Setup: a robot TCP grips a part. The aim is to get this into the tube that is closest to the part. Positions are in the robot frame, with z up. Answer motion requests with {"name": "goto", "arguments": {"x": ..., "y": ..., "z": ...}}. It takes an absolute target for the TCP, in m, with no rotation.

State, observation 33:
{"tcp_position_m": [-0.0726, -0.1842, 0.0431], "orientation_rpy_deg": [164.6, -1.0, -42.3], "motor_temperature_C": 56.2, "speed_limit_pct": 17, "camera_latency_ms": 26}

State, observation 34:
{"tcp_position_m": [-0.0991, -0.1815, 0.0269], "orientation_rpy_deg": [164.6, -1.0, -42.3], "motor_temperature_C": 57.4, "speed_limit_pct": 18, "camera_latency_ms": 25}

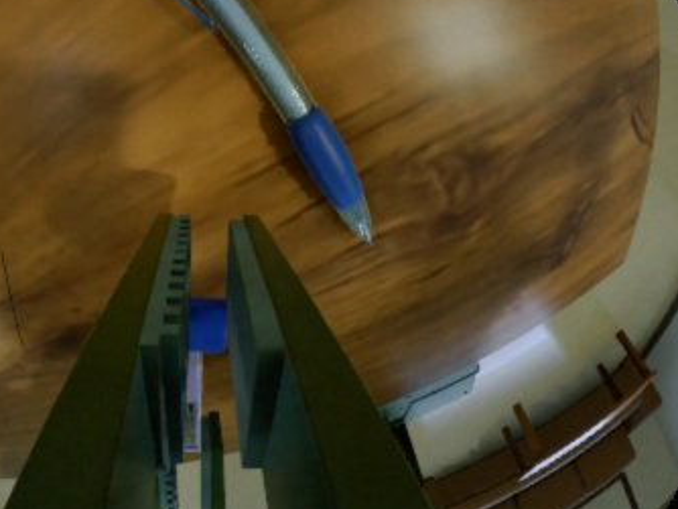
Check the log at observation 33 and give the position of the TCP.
[-0.0726, -0.1842, 0.0431]
